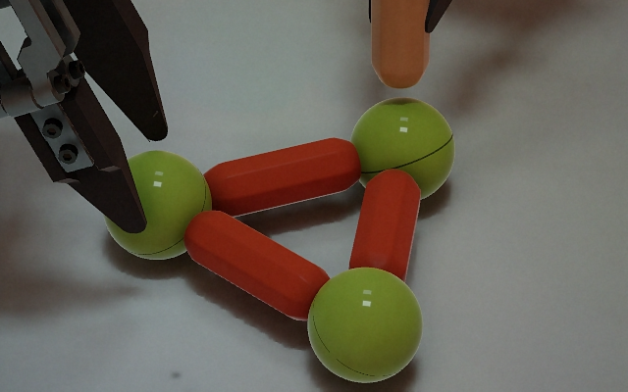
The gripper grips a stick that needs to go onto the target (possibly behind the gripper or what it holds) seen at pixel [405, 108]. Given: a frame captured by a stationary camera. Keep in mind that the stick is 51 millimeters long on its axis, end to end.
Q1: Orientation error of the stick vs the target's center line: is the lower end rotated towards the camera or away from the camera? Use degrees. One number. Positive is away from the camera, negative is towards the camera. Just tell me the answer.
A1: -6
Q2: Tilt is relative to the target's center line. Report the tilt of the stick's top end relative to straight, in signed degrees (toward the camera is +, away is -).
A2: -6°
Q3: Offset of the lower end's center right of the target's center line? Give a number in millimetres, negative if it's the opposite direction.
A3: -2.3
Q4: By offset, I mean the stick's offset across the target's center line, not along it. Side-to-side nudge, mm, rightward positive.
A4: 2.3 mm
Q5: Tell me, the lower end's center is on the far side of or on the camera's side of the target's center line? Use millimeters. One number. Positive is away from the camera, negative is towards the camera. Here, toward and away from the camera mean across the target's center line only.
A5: +10.0
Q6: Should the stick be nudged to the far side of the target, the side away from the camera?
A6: No
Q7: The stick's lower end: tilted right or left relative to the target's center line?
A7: right
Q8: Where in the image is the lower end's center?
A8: (400, 79)
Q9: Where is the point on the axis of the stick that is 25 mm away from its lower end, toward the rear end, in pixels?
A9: (400, 12)
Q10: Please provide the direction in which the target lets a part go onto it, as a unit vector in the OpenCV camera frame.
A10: [-0.03, 0.76, 0.65]
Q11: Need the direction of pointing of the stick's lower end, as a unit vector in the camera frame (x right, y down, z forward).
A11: [0.01, 0.82, 0.57]
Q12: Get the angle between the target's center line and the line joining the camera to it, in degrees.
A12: 52°
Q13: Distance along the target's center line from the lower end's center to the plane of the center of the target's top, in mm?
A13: 4.0 mm
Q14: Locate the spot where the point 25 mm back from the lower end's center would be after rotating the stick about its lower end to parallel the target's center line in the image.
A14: (404, 17)
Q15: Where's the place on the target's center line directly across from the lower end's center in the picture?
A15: (405, 98)
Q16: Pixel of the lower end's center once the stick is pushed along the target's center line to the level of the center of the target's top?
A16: (399, 89)
